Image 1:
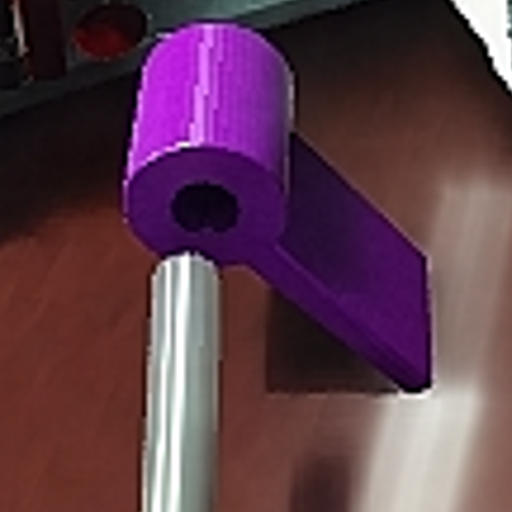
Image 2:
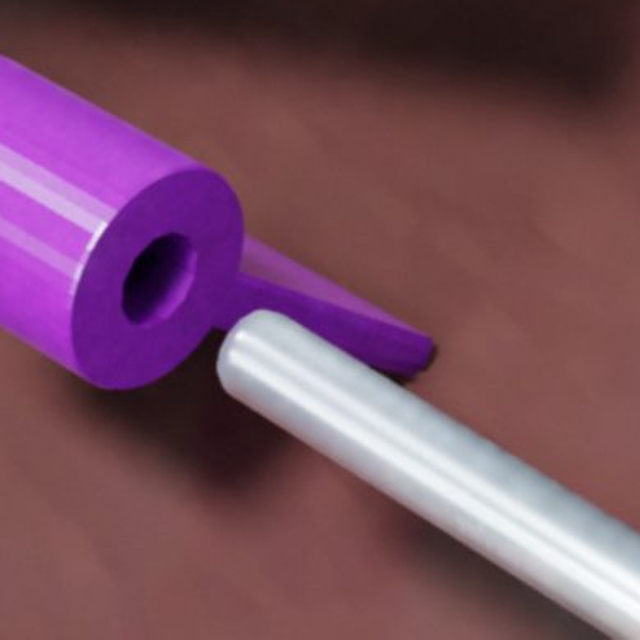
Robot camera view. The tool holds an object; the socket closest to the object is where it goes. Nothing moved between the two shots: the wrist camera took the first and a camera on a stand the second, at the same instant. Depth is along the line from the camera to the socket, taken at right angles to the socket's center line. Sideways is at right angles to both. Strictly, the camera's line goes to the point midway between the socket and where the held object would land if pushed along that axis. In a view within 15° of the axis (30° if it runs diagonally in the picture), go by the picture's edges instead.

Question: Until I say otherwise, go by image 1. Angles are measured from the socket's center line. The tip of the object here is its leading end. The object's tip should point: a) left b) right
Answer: b
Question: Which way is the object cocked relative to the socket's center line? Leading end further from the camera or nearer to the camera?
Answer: Nearer
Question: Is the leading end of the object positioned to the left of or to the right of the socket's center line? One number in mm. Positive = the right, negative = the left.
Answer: -1.9
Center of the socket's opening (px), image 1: (205, 209)
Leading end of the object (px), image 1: (186, 266)
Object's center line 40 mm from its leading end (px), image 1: (179, 491)
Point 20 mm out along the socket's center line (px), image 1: (196, 297)
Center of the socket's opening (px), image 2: (159, 280)
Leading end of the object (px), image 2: (236, 342)
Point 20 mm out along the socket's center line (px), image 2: (294, 359)
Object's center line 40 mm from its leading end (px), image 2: (545, 534)
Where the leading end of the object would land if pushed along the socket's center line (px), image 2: (146, 288)
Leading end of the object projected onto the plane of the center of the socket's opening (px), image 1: (193, 208)
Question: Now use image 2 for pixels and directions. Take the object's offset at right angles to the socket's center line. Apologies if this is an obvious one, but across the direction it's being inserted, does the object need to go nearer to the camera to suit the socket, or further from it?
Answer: further
